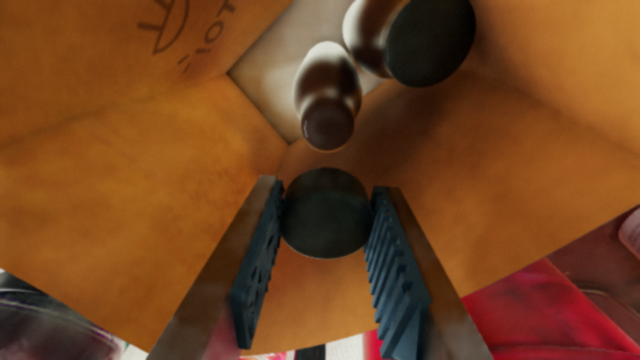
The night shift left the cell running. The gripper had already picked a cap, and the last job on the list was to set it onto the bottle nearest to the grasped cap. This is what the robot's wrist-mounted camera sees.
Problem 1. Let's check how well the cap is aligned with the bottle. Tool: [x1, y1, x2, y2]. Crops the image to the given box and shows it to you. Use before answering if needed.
[210, 90, 430, 310]
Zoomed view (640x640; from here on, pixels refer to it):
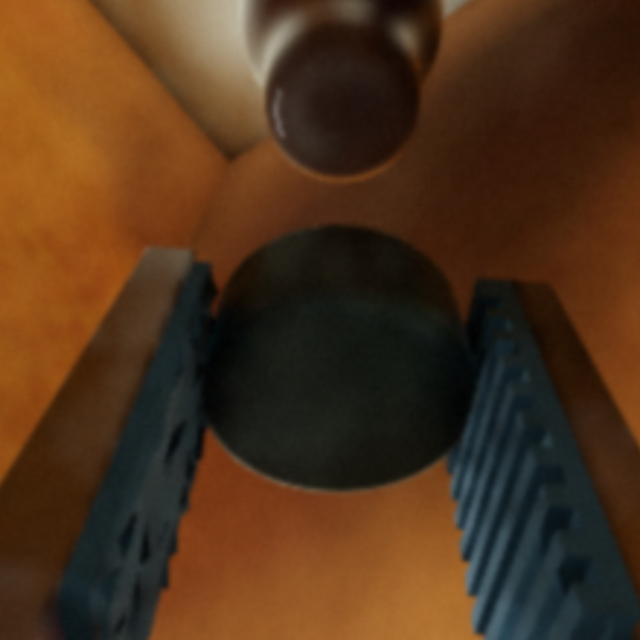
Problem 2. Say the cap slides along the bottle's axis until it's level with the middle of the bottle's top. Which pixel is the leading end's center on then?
(339, 195)
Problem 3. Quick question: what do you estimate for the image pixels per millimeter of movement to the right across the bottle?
6.2
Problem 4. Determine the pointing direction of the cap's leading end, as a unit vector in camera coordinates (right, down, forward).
[0.01, -0.57, 0.82]
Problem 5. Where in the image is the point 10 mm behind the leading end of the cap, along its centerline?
(338, 378)
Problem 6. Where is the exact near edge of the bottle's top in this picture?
(342, 54)
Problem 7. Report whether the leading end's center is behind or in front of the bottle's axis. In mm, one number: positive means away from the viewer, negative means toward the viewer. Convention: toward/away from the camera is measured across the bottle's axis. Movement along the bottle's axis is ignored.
13.9
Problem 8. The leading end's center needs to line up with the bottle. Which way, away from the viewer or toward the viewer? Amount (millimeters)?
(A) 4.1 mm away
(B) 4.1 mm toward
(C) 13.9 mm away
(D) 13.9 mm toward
D
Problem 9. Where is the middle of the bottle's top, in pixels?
(341, 120)
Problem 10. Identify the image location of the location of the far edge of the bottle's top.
(340, 178)
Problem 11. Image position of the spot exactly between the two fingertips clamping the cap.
(339, 347)
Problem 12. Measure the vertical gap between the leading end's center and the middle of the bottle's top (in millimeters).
33.9
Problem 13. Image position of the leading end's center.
(337, 324)
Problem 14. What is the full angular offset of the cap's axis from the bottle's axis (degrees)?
1.7
